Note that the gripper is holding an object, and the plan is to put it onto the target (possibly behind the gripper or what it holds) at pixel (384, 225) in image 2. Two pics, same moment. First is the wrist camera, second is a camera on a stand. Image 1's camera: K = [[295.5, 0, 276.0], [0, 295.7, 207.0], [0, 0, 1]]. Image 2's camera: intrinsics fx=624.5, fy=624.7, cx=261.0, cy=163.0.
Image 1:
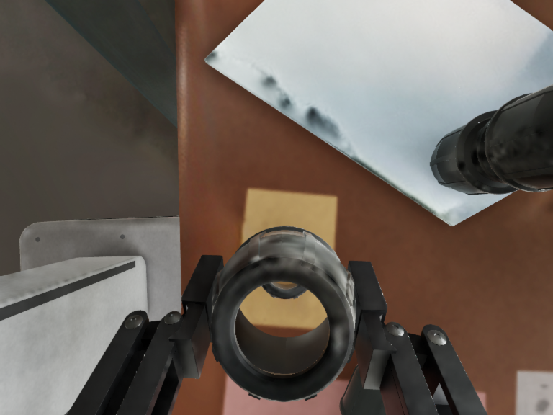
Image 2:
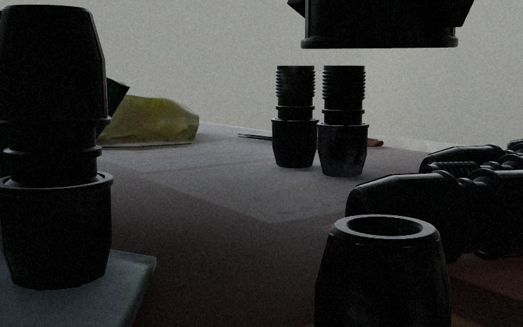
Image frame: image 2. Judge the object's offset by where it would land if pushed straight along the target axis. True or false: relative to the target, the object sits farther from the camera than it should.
False
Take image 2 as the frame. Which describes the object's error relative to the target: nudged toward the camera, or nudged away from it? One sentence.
It's nudged toward the camera.
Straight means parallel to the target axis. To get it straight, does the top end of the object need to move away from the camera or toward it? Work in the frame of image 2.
Away
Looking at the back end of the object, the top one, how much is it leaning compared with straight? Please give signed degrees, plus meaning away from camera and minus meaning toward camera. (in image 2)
-2°
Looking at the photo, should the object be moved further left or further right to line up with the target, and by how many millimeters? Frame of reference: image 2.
Further right, 3.8 mm
